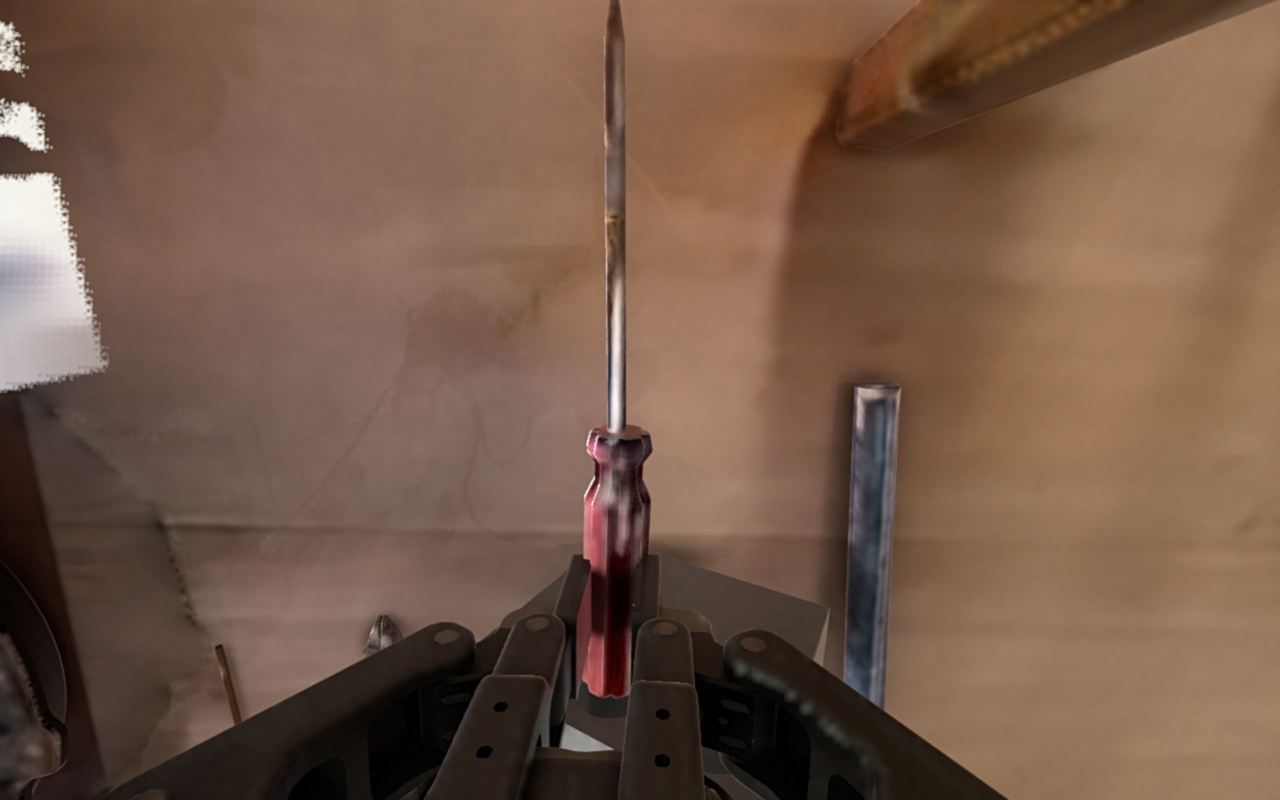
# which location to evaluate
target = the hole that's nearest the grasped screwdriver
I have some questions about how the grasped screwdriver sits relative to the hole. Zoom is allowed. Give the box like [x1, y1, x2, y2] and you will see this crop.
[410, 430, 750, 770]
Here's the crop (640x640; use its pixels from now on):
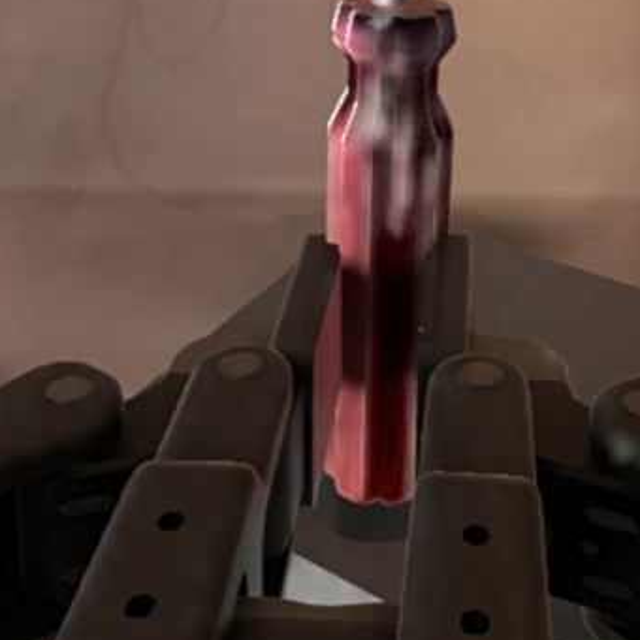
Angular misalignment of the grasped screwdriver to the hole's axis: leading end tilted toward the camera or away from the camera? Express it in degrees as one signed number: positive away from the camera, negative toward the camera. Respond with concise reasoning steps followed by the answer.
If it were straight, the grasped screwdriver would be seen about 47° from end-on
It's seen about 48° from end-on
Its tail end leans 48 - 47 = 1° away from the camera, so its leading end points toward the camera
Answer: -1
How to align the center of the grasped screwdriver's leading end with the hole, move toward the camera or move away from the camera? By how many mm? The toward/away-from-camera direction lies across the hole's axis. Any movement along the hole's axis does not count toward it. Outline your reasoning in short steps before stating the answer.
Leading end at (379, 473), hole at (377, 488)
Gap along the axis ≈ 4.8 mm
Pushed straight in, it lands at (379, 496)
Its miss has a component of 8.6 px toward the camera
Scale that way ≈ 4.62 px/mm
Offset = 8.6 / 4.62 = 1.9 mm
Answer: Away, 1.9 mm
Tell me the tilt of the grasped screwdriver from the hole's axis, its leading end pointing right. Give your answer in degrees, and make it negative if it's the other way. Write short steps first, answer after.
Leading end at (379, 473)
50 mm back along its center line: (386, 207)
If it were straight, that would be at (381, 210)
The difference has a component of 4.6 px right
At about 6.31 px/mm, that's 4.6 / 6.31 = 0.7 mm
Its tail end leans asin(0.7 / 50) = 1° that way, so its leading end points left
Answer: -1
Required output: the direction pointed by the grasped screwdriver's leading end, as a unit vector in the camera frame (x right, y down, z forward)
[-0.03, 0.97, 0.23]
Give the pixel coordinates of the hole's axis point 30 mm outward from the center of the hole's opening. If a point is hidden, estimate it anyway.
(378, 339)
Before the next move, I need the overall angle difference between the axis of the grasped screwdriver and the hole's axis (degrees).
2°
